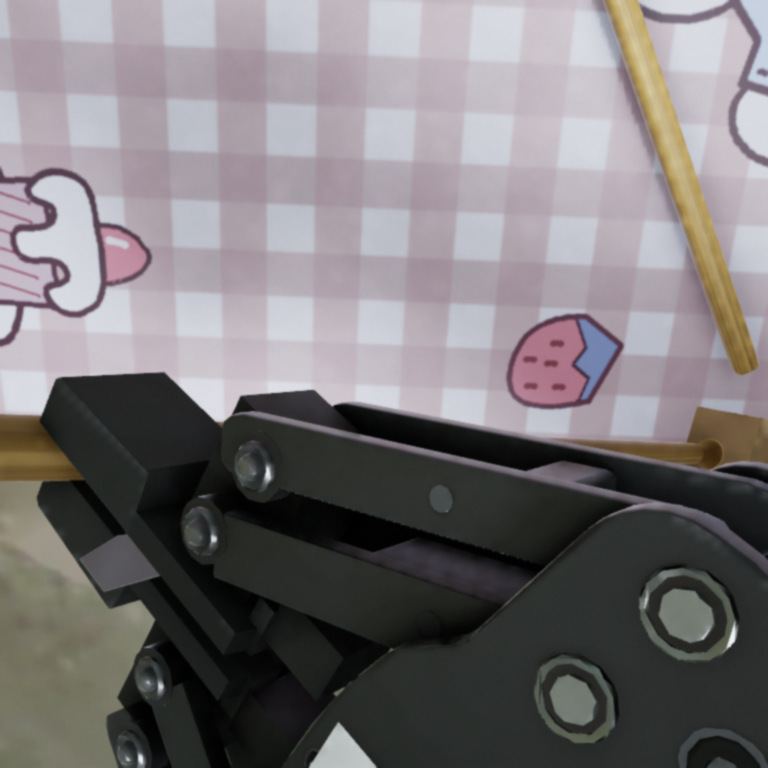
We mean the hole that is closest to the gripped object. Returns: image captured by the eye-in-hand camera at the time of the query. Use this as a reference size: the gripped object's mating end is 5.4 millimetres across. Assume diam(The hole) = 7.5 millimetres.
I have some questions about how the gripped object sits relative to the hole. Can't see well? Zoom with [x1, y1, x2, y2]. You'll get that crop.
[620, 400, 750, 530]
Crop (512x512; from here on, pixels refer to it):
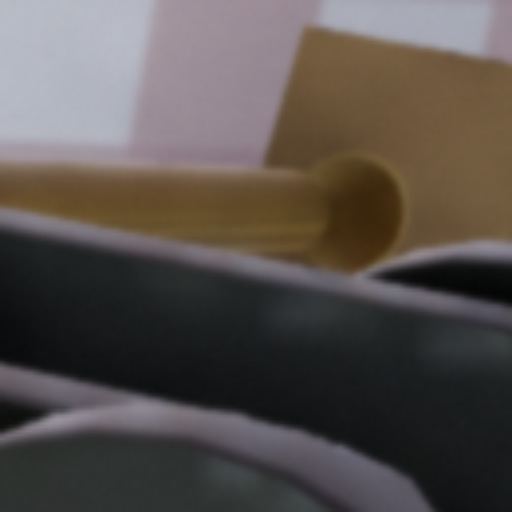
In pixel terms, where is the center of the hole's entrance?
[347, 214]
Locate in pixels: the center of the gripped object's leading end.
[299, 210]
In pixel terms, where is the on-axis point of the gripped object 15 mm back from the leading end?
[182, 209]
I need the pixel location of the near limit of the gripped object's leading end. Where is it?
[335, 225]
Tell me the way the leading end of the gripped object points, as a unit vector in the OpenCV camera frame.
[0.72, 0.06, 0.69]
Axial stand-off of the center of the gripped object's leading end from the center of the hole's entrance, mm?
2.7 mm
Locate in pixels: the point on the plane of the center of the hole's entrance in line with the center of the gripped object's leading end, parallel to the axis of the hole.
[320, 219]
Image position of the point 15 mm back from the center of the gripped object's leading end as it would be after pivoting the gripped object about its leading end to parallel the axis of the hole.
[171, 153]
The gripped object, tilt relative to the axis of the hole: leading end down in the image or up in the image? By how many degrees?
up, 11°
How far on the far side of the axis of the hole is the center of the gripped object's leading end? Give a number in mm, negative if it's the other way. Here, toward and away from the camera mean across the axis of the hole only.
1.5
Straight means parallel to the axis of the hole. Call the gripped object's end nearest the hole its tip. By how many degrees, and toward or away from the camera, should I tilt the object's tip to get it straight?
8 degrees, toward the camera.
